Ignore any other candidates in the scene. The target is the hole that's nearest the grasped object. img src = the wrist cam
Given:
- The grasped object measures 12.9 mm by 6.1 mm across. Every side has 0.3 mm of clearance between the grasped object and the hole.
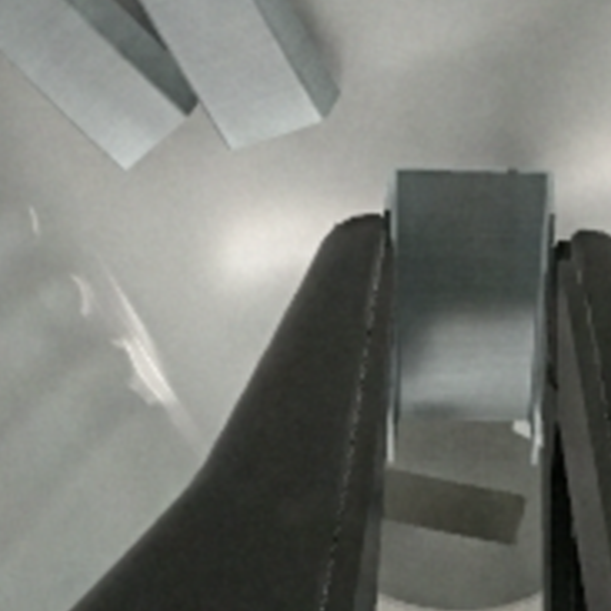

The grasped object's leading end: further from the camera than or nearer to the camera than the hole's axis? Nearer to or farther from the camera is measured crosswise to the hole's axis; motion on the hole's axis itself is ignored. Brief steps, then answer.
Leading end at (463, 440), hole at (448, 506)
Gap along the axis ≈ 7.5 mm
Pushed straight in, it lands at (452, 491)
Its miss has a component of 15.7 px further from the camera
Scale that way ≈ 7.61 px/mm
Offset = 15.7 / 7.61 = 2.1 mm
=> further

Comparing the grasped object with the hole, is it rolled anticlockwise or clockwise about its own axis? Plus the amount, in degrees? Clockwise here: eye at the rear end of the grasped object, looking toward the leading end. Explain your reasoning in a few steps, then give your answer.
Across its leading end, its midline runs from (390, 437) to (536, 441)
Matched to the hole, that would run from (391, 430) to (535, 448)
So it's rolled about 9° anticlockwise
=> 9° anticlockwise

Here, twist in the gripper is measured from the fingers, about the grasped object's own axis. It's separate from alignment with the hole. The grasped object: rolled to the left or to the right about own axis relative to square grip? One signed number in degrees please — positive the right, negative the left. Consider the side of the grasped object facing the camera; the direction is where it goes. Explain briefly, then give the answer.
Across its leading end, its midline runs from (390, 437) to (536, 441)
Square in the fingers, that would run from (390, 438) to (536, 440)
So it's rolled about 1° to the left
=> -1

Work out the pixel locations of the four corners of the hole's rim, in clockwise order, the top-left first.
(384, 466), (527, 495), (516, 546), (367, 515)

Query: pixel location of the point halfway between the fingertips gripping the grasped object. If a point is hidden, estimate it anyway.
(467, 279)
